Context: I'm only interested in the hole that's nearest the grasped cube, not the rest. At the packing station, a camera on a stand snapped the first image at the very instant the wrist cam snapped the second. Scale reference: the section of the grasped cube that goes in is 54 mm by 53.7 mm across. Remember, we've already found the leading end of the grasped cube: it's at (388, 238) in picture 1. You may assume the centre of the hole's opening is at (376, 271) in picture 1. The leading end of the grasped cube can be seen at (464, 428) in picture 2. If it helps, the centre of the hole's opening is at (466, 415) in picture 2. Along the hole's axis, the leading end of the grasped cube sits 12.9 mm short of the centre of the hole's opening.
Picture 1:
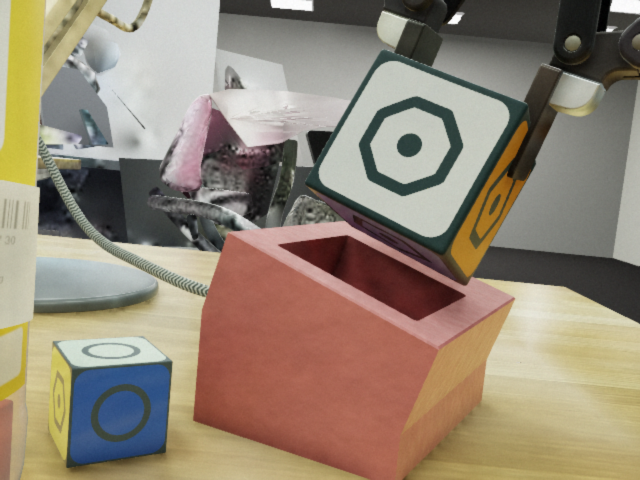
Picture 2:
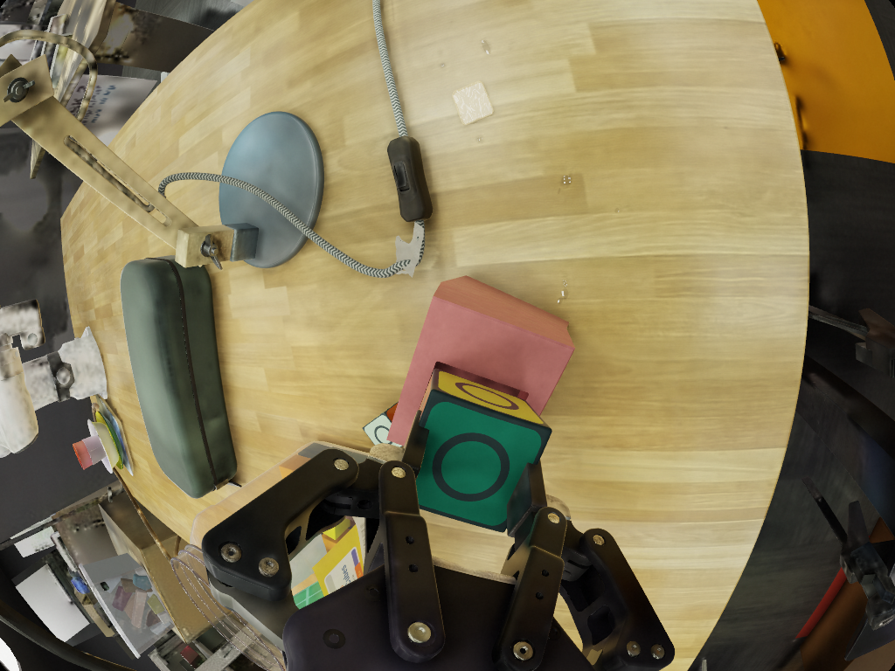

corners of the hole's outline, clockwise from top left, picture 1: (275, 244), (347, 234), (467, 295), (416, 321)
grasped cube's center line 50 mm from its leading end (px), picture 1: (458, 117)
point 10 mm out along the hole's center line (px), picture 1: (387, 246)
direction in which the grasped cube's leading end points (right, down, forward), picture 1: [-0.50, 0.86, -0.05]
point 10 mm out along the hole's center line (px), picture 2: (465, 425)
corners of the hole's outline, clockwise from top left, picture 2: (436, 360), (530, 393), (493, 462), (409, 434)
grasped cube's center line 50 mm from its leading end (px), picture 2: (470, 463)
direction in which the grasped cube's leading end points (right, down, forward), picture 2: [-0.01, -0.06, 1.00]
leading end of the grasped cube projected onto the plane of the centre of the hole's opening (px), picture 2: (466, 415)
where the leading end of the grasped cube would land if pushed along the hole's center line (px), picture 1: (375, 270)

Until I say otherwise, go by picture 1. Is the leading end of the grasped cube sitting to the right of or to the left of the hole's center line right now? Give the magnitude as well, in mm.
left, 0.5 mm

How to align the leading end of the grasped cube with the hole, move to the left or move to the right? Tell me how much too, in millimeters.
right, 0.5 mm

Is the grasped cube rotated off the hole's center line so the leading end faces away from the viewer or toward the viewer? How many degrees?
toward, 19 deg

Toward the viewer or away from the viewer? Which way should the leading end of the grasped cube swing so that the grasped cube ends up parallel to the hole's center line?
away

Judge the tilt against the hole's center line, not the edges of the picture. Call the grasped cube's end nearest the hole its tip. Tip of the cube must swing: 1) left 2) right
2

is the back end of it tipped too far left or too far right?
right
